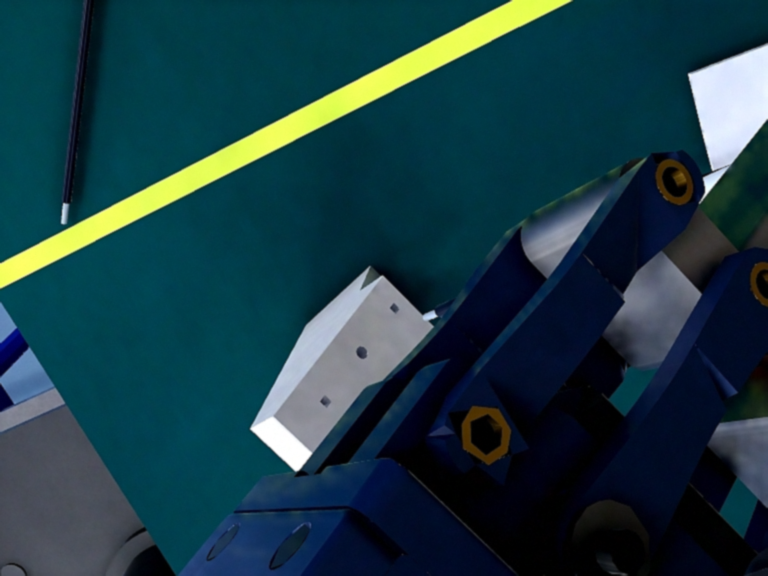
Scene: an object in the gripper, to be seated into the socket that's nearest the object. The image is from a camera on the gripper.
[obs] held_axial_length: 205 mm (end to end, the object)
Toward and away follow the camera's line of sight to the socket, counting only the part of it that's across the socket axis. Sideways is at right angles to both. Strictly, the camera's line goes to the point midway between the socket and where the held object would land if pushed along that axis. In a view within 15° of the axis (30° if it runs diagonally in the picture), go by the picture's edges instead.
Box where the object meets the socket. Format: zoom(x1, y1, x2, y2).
zoom(350, 250, 470, 370)
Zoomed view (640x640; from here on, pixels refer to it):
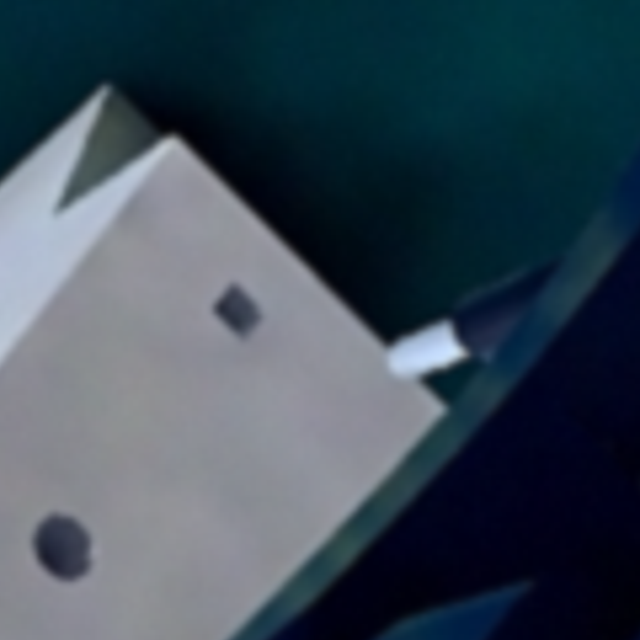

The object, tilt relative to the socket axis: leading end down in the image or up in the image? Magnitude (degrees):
Up, 3 degrees

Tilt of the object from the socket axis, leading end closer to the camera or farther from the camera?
Farther

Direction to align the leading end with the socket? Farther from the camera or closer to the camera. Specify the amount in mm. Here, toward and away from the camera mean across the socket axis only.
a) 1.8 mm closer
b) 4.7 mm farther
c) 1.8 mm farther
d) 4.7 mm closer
d
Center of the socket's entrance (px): [63, 547]
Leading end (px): [403, 360]
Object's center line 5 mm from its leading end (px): [441, 344]
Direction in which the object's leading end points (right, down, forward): [-0.43, 0.23, 0.87]

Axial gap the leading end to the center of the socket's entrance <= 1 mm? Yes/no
No
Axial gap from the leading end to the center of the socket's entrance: 35.0 mm
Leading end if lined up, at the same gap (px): [351, 381]
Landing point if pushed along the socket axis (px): [114, 526]
